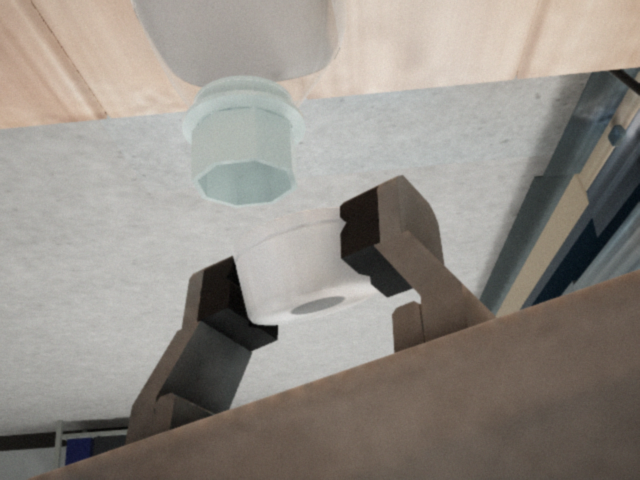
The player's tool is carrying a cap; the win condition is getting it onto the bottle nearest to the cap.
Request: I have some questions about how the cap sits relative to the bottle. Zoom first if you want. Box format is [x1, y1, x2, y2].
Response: [130, 0, 470, 340]
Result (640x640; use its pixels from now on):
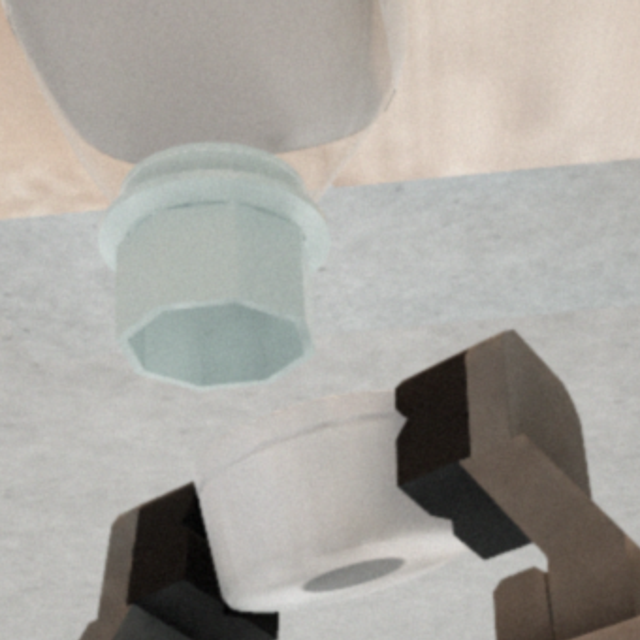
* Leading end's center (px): x=317, y=441
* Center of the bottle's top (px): x=218, y=347
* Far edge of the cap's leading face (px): x=312, y=479
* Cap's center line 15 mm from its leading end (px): x=348, y=556
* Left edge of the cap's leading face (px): x=191, y=471
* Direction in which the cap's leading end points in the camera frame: [-0.26, -0.92, 0.29]
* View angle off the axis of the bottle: 62.0°
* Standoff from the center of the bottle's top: 15.4 mm
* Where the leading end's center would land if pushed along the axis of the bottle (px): x=311, y=331
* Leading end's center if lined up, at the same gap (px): x=220, y=456
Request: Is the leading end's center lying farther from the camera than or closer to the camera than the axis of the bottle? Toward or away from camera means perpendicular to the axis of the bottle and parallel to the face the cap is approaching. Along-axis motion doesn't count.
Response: Closer
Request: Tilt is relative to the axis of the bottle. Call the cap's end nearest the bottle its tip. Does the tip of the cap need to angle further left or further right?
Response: Further right
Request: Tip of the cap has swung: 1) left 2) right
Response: 1
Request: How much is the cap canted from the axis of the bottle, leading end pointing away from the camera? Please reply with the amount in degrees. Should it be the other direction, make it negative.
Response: -5.3
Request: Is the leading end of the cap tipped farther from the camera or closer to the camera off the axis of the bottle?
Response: Closer
